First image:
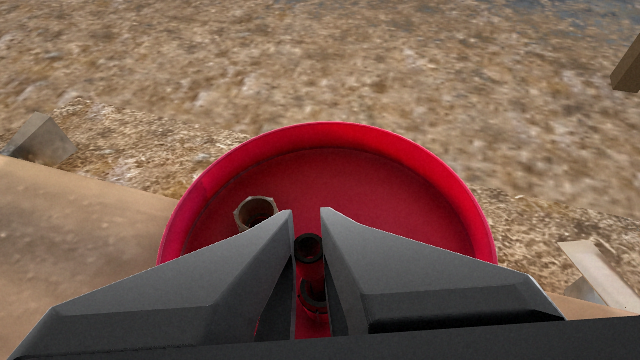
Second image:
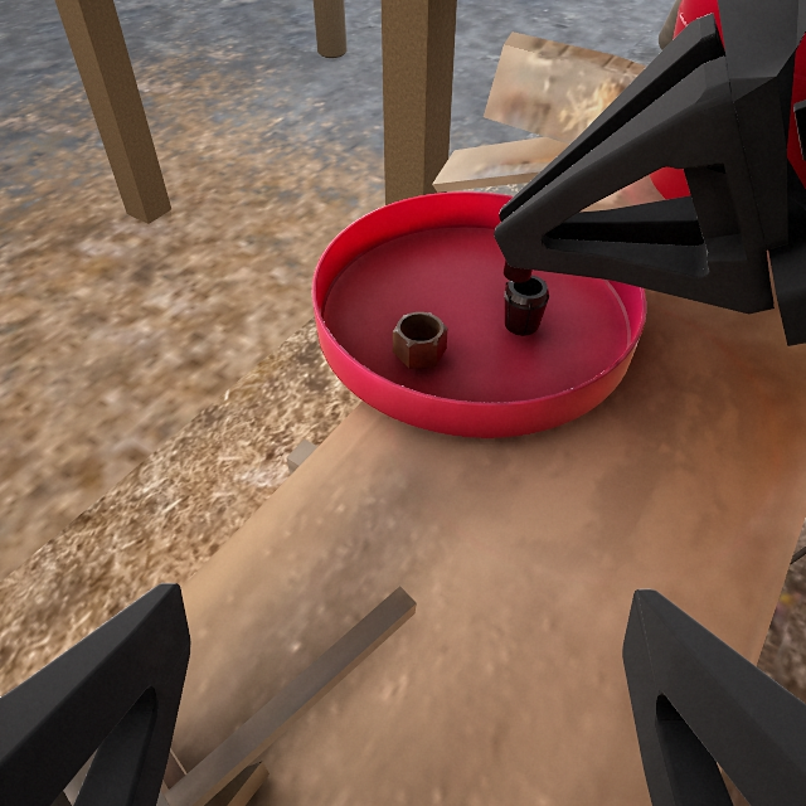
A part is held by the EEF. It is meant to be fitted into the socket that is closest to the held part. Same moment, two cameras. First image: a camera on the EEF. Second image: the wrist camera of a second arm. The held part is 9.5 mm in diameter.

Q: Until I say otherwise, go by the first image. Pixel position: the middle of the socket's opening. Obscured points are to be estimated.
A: [321, 286]
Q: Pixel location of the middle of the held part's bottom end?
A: [311, 266]
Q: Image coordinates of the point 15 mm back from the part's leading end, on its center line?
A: [308, 247]
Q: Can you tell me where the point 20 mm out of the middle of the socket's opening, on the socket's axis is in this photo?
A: [318, 259]
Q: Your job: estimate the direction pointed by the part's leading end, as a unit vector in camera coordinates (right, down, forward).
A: [0.03, 0.55, 0.84]
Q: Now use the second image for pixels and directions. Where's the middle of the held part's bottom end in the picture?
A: [516, 274]
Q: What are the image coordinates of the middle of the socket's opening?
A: [527, 286]
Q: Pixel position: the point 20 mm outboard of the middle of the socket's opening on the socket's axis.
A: [536, 238]
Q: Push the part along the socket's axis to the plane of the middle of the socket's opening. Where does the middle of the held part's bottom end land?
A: [514, 289]
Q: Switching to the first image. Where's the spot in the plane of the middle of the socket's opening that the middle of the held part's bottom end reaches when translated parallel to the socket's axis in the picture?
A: [312, 274]
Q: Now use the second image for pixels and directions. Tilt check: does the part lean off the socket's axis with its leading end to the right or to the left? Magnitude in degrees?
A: Left, 3 deg
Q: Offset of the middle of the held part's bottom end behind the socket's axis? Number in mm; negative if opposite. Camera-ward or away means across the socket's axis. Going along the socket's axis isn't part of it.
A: -2.5
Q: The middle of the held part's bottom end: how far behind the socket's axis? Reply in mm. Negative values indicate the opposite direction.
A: -2.5
